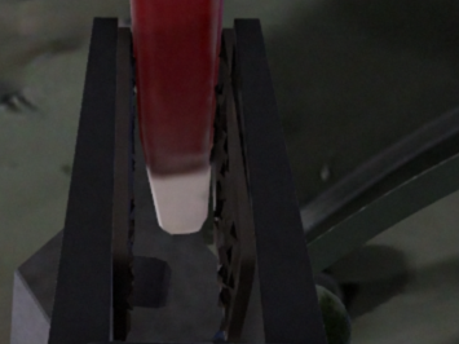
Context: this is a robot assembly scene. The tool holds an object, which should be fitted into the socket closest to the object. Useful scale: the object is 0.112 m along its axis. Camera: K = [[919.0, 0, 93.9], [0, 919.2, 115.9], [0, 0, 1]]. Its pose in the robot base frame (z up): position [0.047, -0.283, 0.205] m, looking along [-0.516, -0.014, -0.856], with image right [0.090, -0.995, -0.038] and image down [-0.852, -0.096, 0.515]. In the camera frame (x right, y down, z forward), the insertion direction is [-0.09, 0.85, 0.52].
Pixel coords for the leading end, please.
(180, 217)

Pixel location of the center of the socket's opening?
(132, 279)

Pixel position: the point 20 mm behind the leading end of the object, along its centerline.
(178, 129)

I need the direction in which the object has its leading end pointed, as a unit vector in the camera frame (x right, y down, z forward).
[0.07, 0.84, 0.53]

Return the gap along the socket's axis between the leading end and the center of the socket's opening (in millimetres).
17 mm

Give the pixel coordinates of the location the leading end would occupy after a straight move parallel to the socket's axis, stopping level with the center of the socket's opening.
(168, 286)

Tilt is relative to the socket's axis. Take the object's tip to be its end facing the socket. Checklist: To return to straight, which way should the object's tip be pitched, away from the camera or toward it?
The tip should be pitched 2° toward the camera.

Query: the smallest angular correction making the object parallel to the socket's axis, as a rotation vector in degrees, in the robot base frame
[0, 1, -9]

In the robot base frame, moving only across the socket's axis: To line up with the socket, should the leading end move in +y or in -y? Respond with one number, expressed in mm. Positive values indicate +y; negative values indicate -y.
7

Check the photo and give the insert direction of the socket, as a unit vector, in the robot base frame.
[-1.00, 0.00, 0.00]

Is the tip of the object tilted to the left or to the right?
The tip is tilted to the right.

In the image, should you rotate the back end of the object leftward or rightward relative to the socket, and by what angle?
Rightward, 9°

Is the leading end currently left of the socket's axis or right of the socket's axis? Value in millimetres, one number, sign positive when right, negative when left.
7

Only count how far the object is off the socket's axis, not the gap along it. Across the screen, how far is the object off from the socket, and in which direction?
7 mm to the right
